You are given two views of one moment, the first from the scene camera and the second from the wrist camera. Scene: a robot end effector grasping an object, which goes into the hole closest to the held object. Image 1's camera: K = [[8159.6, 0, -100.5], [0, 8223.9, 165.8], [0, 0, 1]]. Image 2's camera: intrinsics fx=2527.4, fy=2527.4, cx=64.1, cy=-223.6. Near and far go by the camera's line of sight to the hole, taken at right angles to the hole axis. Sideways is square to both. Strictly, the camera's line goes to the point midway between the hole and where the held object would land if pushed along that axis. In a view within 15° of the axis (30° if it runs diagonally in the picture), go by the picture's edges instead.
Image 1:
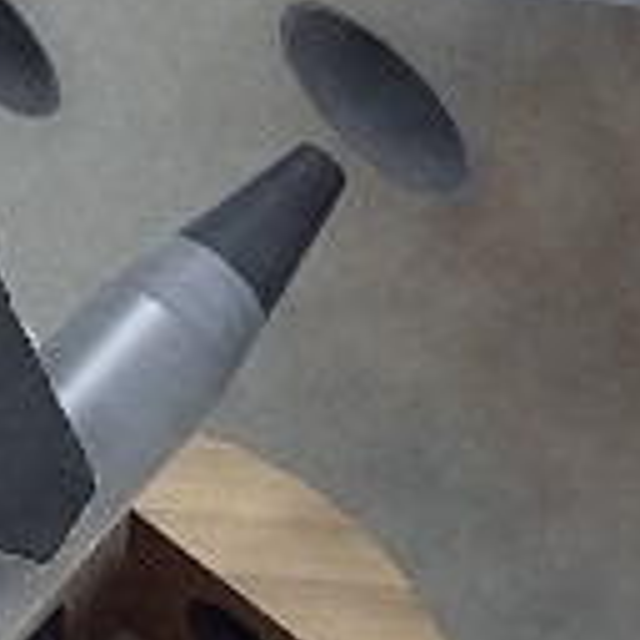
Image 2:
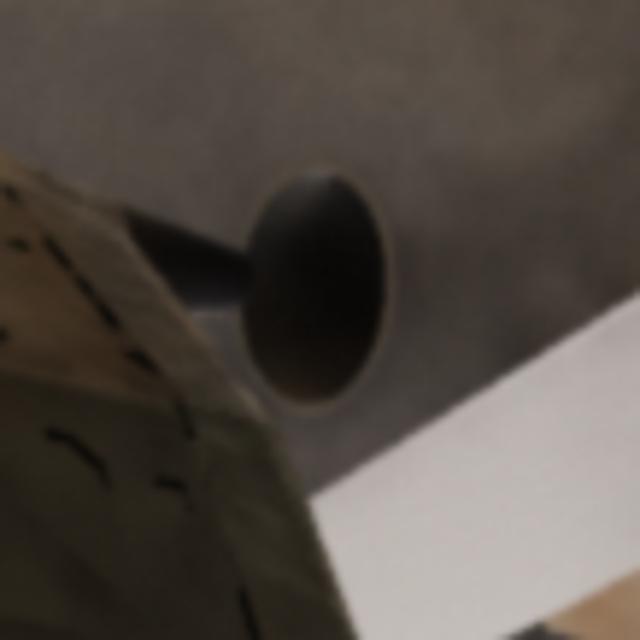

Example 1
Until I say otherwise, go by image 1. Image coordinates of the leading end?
[323, 165]
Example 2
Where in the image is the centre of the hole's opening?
[377, 101]
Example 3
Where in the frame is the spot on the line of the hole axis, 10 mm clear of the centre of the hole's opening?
[264, 215]
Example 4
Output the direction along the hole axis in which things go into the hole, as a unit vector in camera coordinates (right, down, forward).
[0.67, -0.65, 0.36]
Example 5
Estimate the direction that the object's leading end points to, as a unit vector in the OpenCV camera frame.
[0.64, -0.68, 0.35]
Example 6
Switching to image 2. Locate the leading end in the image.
[235, 280]
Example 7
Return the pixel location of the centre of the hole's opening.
[310, 286]
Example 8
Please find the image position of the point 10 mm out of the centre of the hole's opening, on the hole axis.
[177, 273]
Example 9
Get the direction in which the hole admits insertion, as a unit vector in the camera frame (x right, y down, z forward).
[0.82, 0.19, 0.53]
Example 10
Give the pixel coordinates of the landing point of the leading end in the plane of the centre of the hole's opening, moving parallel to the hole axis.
[305, 287]
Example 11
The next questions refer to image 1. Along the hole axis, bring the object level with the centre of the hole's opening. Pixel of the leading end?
[383, 104]
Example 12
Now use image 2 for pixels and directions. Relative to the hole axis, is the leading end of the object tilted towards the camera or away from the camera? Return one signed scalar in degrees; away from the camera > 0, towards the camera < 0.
-2
